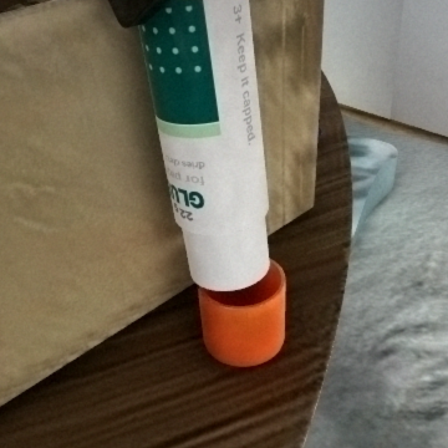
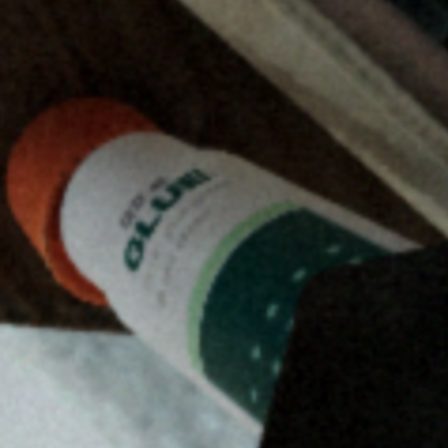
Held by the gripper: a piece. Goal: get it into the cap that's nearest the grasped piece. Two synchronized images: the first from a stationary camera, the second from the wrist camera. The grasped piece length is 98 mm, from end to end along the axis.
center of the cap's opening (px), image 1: [241, 278]
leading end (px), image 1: [229, 267]
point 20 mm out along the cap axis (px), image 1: [238, 224]
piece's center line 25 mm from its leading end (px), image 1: [219, 192]
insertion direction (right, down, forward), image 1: [0.05, 0.80, 0.59]
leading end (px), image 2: [139, 212]
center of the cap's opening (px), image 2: [130, 222]
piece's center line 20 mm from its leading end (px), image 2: [196, 249]
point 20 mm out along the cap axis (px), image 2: [174, 271]
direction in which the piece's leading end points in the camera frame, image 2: [-0.48, -0.15, 0.87]
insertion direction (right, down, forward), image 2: [-0.41, -0.23, 0.88]
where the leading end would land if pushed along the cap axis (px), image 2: [129, 202]
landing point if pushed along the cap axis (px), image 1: [230, 278]
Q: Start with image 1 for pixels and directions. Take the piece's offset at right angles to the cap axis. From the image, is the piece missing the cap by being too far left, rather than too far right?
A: Yes
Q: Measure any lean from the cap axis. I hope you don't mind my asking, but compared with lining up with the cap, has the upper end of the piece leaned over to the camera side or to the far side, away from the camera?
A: Far side
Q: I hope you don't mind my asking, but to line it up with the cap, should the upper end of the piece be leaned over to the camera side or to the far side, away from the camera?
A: Camera side
